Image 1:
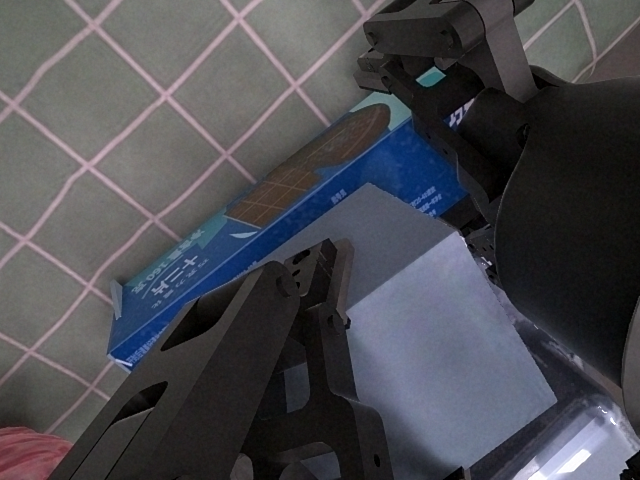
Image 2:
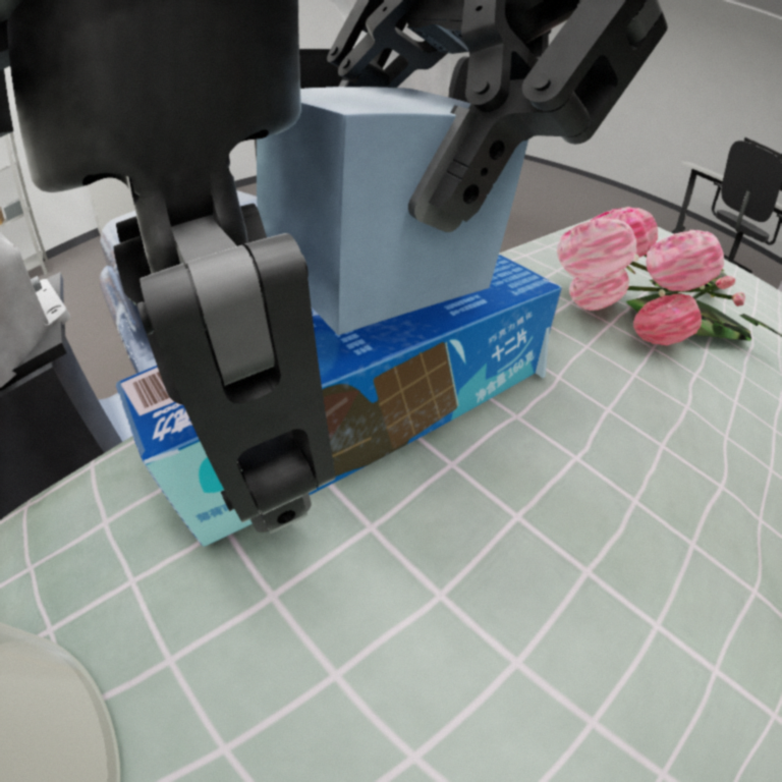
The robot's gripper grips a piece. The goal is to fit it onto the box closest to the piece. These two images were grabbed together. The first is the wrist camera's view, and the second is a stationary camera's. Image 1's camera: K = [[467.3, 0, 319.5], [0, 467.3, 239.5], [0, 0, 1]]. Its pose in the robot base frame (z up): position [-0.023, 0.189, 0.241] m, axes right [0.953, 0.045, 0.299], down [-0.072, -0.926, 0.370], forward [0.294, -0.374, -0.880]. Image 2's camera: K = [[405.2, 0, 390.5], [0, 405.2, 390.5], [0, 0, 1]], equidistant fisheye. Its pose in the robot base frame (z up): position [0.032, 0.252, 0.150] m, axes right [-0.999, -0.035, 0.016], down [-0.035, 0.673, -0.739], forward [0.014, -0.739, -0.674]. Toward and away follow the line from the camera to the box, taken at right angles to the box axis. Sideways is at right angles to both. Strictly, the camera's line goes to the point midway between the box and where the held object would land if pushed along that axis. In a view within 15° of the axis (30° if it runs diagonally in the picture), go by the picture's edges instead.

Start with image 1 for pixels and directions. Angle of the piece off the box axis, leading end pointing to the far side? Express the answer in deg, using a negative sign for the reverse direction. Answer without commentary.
+7
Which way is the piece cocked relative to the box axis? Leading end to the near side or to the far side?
far side
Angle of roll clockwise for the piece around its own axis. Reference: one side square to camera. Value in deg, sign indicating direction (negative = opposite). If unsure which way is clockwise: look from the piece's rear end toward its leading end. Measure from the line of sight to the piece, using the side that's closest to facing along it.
-1
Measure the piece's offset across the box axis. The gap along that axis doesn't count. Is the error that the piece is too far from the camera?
Yes
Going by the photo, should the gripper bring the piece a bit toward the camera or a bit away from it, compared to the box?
A bit toward the camera, 16 mm.
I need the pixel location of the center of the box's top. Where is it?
(333,240)
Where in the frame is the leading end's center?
(347,295)
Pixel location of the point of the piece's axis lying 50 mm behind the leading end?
(389,355)
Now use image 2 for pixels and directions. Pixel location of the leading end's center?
(369,265)
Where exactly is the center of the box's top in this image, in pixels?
(370,320)
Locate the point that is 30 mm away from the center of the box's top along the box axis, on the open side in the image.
(369,253)
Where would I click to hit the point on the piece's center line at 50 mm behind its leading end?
(378,152)
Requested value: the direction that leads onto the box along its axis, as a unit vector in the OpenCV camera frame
[-0.02, 0.74, 0.67]
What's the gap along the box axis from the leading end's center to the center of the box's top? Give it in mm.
17 mm
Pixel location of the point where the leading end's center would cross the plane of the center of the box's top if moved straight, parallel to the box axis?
(369,298)
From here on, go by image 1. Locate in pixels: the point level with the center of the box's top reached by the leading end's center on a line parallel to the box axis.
(334,277)
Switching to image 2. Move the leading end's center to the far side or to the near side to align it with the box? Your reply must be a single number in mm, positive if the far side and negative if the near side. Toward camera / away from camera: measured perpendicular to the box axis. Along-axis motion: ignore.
-19
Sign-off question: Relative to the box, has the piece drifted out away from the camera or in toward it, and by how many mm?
Out away from the camera, 19 mm
